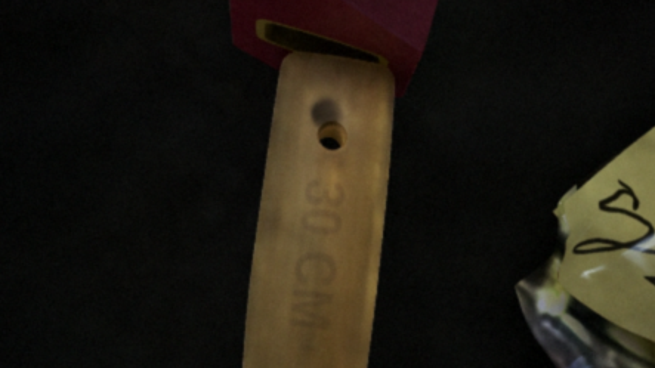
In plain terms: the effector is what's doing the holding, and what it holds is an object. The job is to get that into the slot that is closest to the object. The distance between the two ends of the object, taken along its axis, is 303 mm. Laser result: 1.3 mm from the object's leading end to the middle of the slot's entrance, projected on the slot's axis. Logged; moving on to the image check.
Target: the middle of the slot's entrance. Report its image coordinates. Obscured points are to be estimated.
(321, 48)

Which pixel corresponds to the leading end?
(338, 62)

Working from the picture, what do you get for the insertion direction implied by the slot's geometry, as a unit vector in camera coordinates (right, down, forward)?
[0.26, -0.91, 0.32]

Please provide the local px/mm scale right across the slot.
4.5

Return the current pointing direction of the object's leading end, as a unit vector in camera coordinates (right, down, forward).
[0.10, -0.94, 0.32]

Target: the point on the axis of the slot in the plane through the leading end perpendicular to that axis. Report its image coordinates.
(319, 53)

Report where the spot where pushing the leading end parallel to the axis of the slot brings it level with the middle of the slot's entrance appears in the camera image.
(340, 57)

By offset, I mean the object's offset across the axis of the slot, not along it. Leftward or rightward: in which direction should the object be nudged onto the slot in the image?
Leftward

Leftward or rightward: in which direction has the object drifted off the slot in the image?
Rightward

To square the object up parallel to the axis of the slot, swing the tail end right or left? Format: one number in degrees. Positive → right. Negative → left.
-10
